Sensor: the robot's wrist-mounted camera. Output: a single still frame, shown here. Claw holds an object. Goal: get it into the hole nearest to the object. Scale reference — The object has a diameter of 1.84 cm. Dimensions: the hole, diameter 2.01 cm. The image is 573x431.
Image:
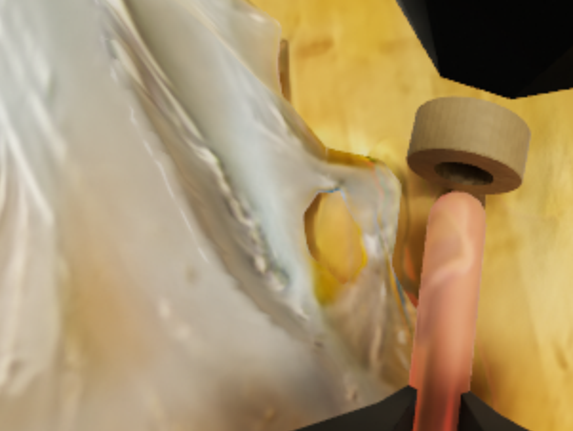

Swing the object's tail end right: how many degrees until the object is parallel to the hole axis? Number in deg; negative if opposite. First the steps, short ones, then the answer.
Leading end at (460, 192)
50 mm back along its center line: (443, 349)
If it were straight, that would be at (430, 347)
The difference has a component of 13.3 px right
At about 3.25 px/mm, that's 13.3 / 3.25 = 4.1 mm
Its tail end leans asin(4.1 / 50) = 5° that way, so its leading end points left
=> -5
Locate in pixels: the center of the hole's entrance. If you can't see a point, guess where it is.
(463, 174)
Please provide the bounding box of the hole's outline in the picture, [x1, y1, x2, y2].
[434, 161, 493, 185]
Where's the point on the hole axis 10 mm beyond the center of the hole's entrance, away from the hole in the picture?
(458, 203)
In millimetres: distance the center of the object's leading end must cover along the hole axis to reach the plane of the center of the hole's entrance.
6.9 mm
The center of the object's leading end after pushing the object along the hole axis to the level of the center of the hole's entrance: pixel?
(464, 171)
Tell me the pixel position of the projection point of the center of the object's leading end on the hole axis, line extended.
(459, 194)
